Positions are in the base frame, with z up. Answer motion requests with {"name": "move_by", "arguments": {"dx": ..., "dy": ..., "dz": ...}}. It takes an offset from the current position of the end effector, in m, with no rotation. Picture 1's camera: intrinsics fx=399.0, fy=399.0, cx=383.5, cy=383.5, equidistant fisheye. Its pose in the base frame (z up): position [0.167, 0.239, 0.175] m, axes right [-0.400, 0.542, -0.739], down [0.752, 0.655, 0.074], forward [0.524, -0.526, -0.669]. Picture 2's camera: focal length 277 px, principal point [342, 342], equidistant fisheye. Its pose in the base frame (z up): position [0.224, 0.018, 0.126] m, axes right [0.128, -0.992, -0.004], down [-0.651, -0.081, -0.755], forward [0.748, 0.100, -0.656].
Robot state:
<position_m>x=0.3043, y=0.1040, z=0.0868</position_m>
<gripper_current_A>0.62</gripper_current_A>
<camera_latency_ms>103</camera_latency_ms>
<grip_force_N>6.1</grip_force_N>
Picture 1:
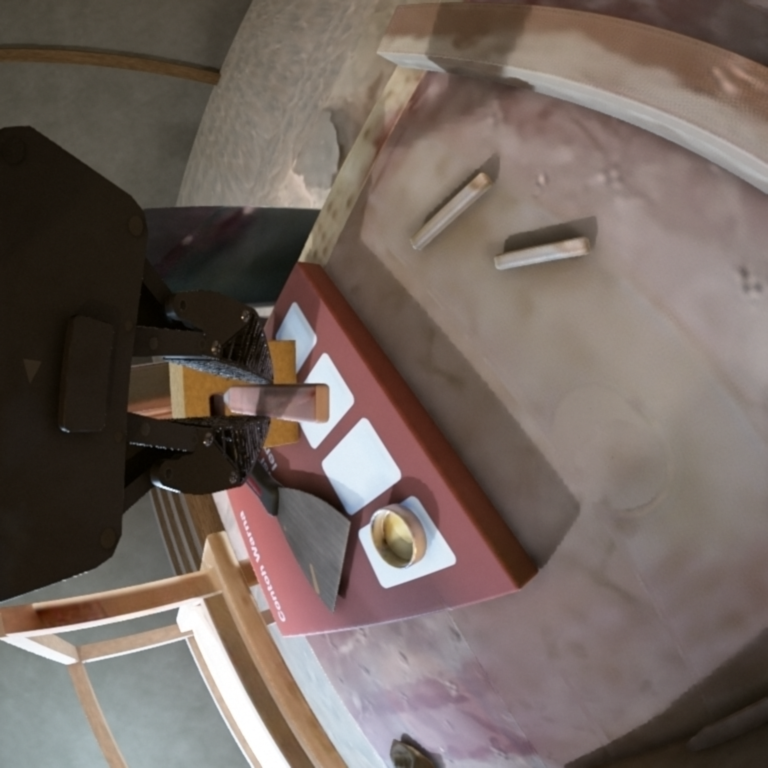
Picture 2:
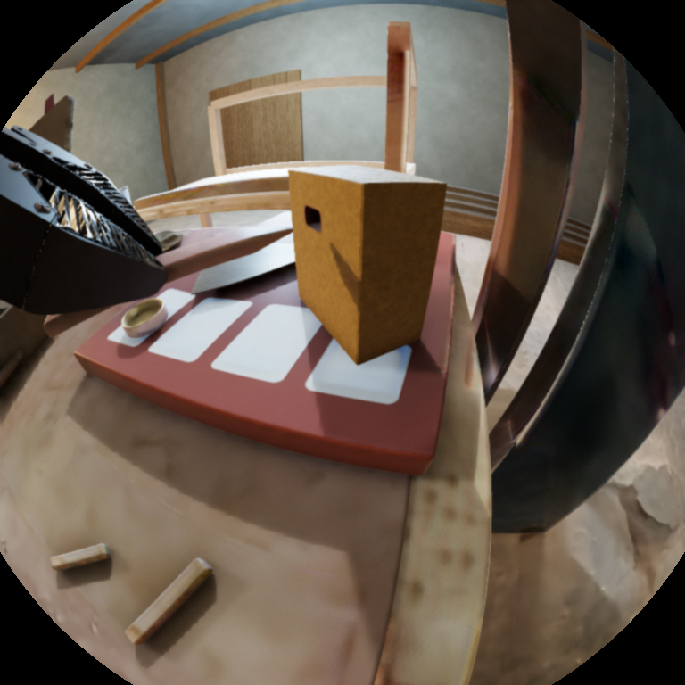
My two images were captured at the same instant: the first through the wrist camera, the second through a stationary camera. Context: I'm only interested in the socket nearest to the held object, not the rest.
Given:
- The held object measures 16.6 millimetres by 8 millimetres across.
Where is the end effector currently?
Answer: x=0.3043, y=0.1040, z=0.0868
